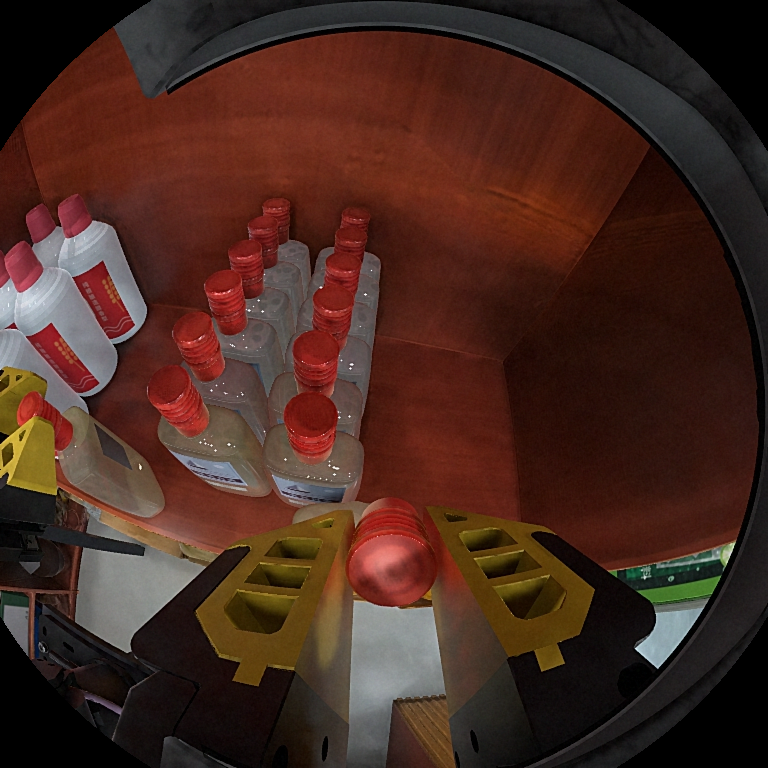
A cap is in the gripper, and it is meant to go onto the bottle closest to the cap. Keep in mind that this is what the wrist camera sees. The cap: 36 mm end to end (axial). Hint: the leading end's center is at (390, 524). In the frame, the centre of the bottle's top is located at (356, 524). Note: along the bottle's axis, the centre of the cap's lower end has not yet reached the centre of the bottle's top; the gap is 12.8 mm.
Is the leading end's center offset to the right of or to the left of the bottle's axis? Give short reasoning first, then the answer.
Leading end at (390, 524), bottle at (356, 524)
Gap along the axis ≈ 12.8 mm
Pushed straight on, it lands at (383, 528)
Its miss has a component of 27.1 px to the right
Scale that way ≈ 2.58 px/mm
Offset = 27.1 / 2.58 = 10.5 mm
Final answer: Right
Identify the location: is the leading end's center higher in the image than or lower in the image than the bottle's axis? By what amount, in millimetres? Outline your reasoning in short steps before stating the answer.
Leading end at (390, 524), bottle at (356, 524)
Gap along the axis ≈ 12.8 mm
Pushed straight on, it lands at (383, 528)
Its miss has a component of 3.3 px toward the bottom of the picture
Scale that way ≈ 2.51 px/mm
Offset = 3.3 / 2.51 = 1.3 mm
Final answer: 1.3 mm lower
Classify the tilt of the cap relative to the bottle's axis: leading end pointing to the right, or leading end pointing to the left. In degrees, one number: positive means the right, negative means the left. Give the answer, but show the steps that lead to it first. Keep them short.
Leading end at (390, 524)
30 mm back along its center line: (391, 561)
If it were straight, that would be at (414, 512)
The difference has a component of 20.3 px to the left
At about 3.78 px/mm, that's 20.3 / 3.78 = 5.4 mm
Its back end leans asin(5.4 / 30) = 10° that way, so its leading end points to the right
Final answer: 10
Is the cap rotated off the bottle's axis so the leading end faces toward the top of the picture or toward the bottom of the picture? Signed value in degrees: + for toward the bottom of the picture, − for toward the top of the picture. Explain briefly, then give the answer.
Leading end at (390, 524)
30 mm back along its center line: (391, 561)
If it were straight, that would be at (414, 512)
The difference has a component of 47.8 px toward the bottom of the picture
At about 3.74 px/mm, that's 47.8 / 3.74 = 12.8 mm
Its back end leans asin(12.8 / 30) = 25° that way, so its leading end points toward the top of the picture
Final answer: -25
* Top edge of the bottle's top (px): (356, 500)
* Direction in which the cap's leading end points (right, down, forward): [0.01, 0.12, 0.99]
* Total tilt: 28°
